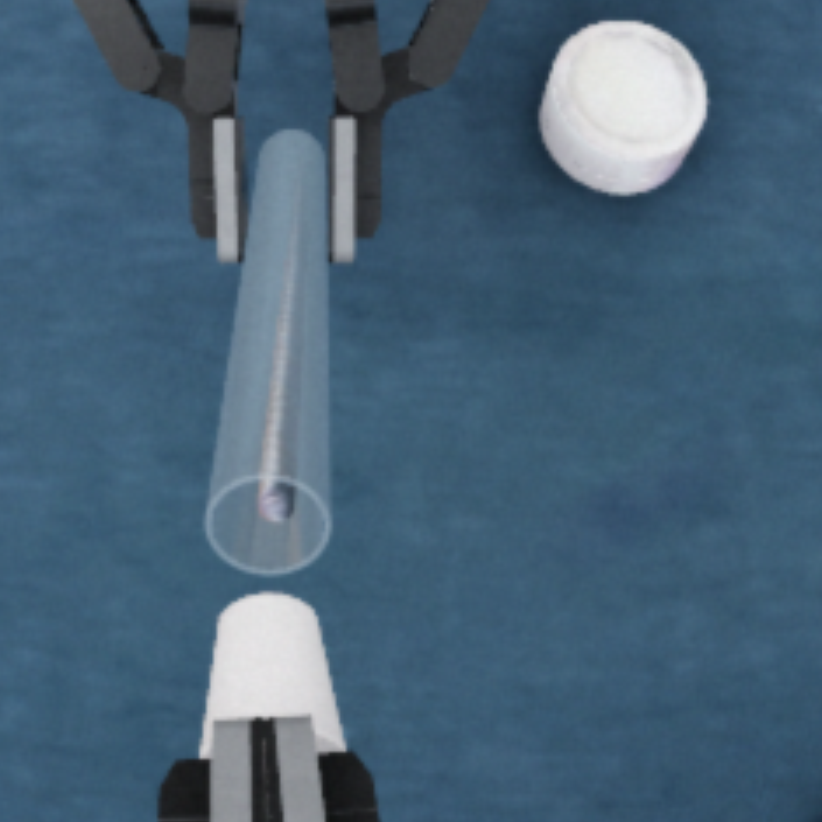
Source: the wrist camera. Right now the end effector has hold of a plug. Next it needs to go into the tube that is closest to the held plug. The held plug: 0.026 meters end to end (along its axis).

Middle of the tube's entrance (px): (267, 527)
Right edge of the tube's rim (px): (323, 530)
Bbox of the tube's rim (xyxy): [212, 481, 322, 571]
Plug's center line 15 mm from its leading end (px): (270, 700)
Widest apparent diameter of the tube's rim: 110 px
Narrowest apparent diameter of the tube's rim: 89 px
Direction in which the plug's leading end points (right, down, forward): [-0.03, -0.58, 0.82]
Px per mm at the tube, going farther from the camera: 4.8
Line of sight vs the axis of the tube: 36°
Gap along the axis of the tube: 19.2 mm
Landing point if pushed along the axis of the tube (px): (271, 547)
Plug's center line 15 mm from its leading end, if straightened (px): (264, 684)
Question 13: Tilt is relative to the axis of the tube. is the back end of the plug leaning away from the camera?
yes
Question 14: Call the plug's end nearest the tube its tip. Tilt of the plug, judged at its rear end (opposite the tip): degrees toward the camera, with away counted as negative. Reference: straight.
-14°
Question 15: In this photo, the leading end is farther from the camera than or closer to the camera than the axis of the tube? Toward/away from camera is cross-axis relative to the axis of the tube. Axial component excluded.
Farther
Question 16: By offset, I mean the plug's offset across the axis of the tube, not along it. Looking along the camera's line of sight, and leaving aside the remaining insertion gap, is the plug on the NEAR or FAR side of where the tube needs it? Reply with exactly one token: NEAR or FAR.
FAR
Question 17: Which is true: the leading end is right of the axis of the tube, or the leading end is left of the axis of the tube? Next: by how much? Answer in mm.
Right, 0.8 mm
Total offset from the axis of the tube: 4.1 mm
